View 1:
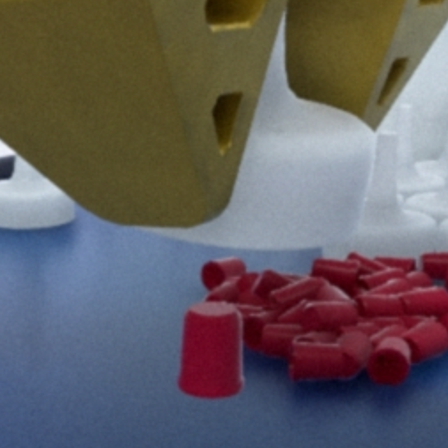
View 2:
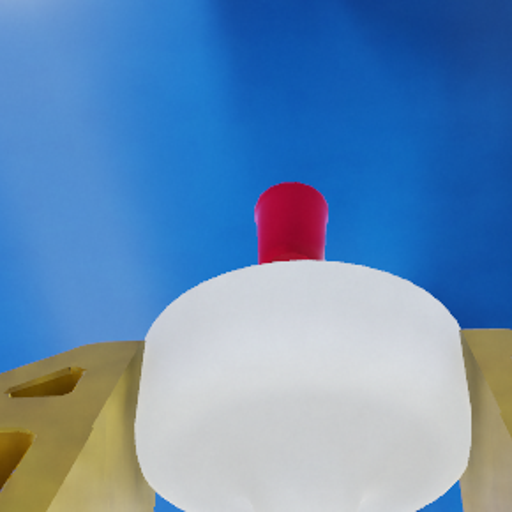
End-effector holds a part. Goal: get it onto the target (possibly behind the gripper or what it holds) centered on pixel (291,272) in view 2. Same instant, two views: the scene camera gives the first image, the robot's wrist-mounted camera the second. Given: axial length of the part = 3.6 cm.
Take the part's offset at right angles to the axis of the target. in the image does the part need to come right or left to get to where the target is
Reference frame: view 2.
left
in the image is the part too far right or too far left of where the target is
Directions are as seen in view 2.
too far right
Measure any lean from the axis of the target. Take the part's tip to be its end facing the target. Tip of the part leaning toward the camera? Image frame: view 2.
Yes
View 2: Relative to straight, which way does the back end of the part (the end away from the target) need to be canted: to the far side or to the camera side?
Camera side
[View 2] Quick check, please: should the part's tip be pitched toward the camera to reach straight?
No
